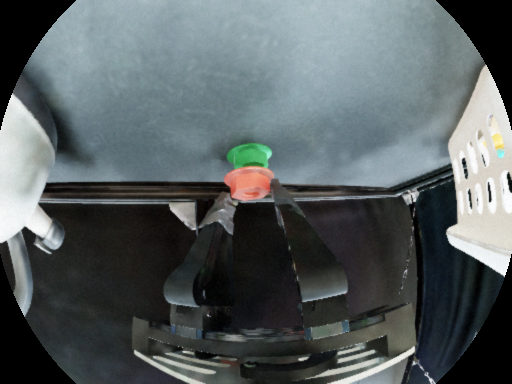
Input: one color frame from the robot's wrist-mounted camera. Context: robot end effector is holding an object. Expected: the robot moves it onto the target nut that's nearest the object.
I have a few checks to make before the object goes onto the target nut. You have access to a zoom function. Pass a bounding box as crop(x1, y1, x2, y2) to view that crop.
crop(180, 110, 280, 210)
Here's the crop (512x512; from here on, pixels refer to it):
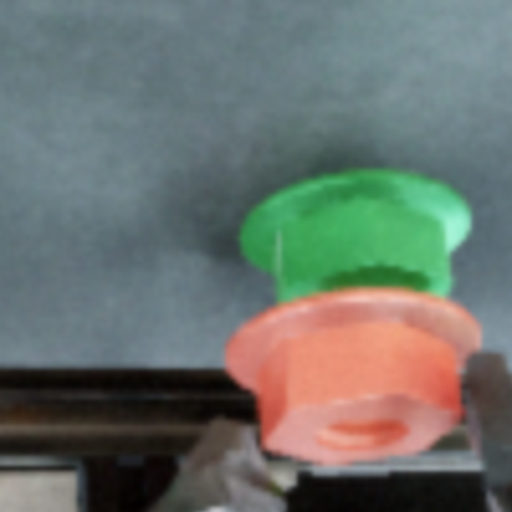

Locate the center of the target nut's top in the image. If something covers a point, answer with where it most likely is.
(363, 305)

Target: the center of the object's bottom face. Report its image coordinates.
(352, 345)

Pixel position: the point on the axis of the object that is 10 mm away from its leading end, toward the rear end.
(359, 414)

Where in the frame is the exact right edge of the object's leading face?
(479, 332)

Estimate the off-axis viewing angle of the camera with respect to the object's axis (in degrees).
66 deg

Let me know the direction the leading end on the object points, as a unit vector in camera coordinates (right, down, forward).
[-0.11, -0.94, 0.33]

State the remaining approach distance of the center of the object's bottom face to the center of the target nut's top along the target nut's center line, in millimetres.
8.3 mm

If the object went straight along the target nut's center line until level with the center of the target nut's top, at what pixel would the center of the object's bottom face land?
(346, 289)

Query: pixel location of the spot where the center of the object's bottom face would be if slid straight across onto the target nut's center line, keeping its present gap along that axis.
(369, 359)

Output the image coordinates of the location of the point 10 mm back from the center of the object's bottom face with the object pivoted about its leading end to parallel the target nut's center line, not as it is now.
(360, 416)

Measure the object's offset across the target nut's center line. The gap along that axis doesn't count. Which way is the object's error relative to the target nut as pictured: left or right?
Left

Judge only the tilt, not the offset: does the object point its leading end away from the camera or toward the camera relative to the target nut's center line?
away

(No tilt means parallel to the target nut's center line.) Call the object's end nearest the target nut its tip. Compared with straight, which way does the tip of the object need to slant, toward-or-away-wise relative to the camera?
Toward the camera
